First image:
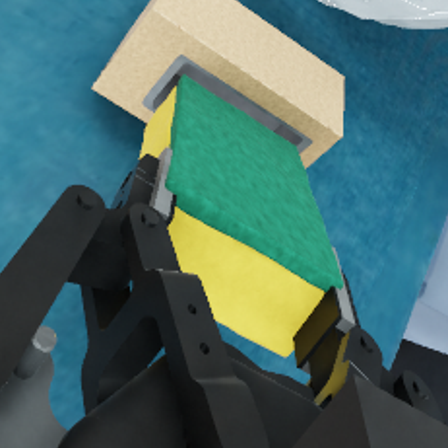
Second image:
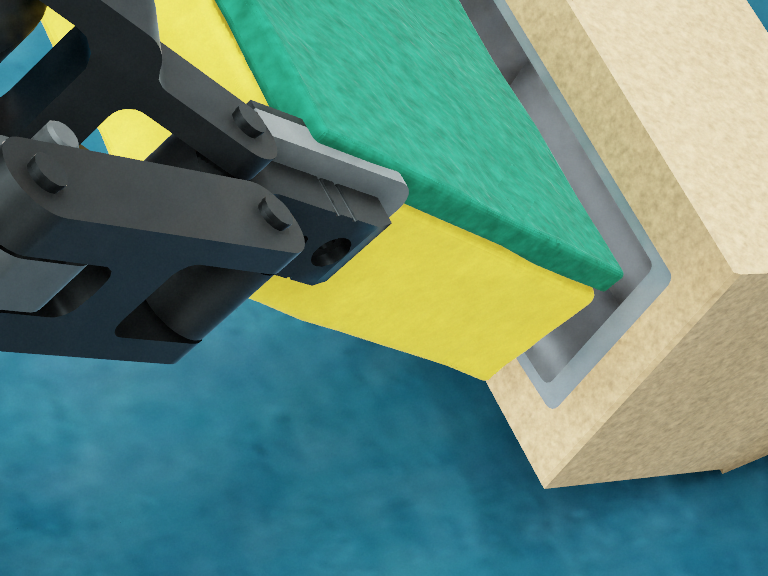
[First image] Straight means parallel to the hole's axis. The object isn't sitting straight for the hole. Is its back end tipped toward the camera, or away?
Toward
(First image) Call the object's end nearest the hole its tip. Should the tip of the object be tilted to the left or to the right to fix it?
The tip should be tilted to the right.
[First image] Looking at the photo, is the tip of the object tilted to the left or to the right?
To the left.
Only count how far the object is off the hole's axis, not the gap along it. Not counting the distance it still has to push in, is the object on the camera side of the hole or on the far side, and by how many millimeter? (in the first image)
On the far side, 2 mm.
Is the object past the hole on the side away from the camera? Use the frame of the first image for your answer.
Yes
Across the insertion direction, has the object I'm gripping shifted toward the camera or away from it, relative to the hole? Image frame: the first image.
It has shifted away from the camera.
